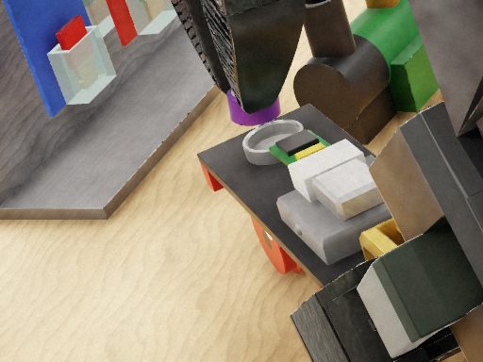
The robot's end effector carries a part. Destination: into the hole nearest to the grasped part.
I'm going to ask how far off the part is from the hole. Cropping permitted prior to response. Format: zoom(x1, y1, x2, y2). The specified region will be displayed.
zoom(180, 50, 330, 200)
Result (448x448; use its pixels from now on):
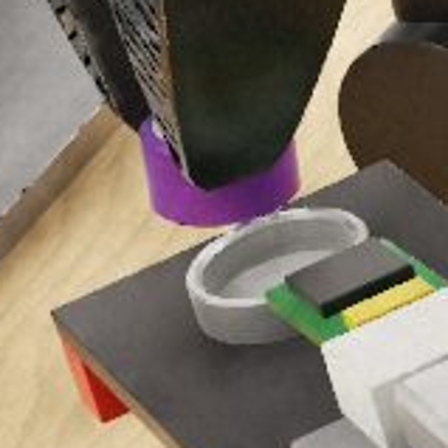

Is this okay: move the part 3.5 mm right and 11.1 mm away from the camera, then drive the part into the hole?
No. Swing the part's top 9 deg left, pivoting on its lower end. Then make that move, and push it straight in.

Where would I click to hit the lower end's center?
[225, 195]

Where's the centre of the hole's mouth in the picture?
[276, 255]

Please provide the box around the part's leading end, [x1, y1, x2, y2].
[150, 162, 301, 229]

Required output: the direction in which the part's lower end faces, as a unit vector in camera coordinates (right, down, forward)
[0.14, 0.88, 0.46]

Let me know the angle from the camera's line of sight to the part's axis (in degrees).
65 deg

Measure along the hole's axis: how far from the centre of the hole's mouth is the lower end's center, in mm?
14.8 mm

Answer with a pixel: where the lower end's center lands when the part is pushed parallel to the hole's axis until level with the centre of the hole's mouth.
[260, 302]
